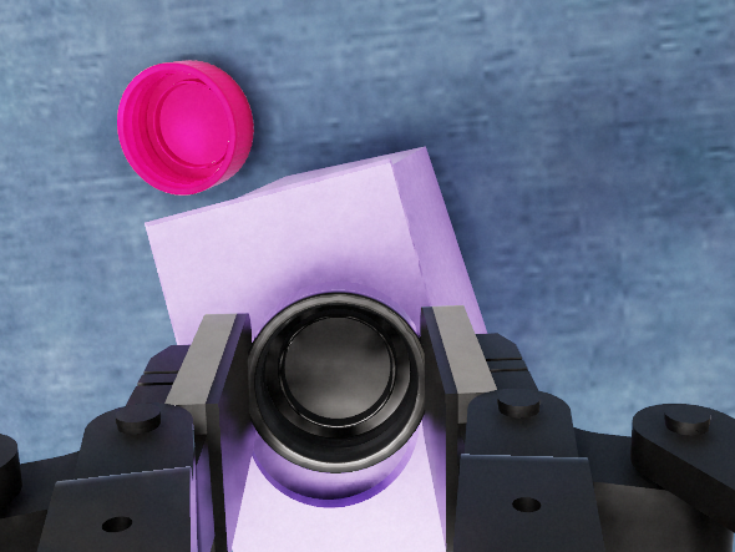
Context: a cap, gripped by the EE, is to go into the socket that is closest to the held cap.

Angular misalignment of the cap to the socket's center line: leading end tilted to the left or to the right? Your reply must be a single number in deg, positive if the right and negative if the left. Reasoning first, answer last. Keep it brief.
Leading end at (337, 365)
10 mm back along its center line: (337, 383)
If it were straight, that would be at (341, 371)
The difference has a component of 4.3 px to the left
At about 6.43 px/mm, that's 4.3 / 6.43 = 0.7 mm
Its tail end leans asin(0.7 / 10) = 4° that way, so its leading end points to the right
Final answer: 4
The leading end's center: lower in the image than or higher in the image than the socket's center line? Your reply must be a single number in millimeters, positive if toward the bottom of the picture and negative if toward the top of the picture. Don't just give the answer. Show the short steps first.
Leading end at (337, 365), socket at (333, 419)
Gap along the axis ≈ 5.5 mm
Pushed straight in, it lands at (335, 362)
Its miss has a component of 56.4 px toward the top of the picture
Scale that way ≈ 5.91 px/mm
Offset = 56.4 / 5.91 = 9.5 mm
Final answer: -9.5
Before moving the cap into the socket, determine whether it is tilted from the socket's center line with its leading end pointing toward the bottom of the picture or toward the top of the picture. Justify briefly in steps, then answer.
Leading end at (337, 365)
10 mm back along its center line: (337, 383)
If it were straight, that would be at (341, 371)
The difference has a component of 12.0 px toward the bottom of the picture
At about 6.48 px/mm, that's 12.0 / 6.48 = 1.9 mm
Its tail end leans asin(1.9 / 10) = 11° that way, so its leading end points toward the top of the picture
Final answer: up
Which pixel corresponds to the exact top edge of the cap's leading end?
(338, 279)
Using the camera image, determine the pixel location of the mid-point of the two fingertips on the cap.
(337, 383)
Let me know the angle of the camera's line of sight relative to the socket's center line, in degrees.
9 deg
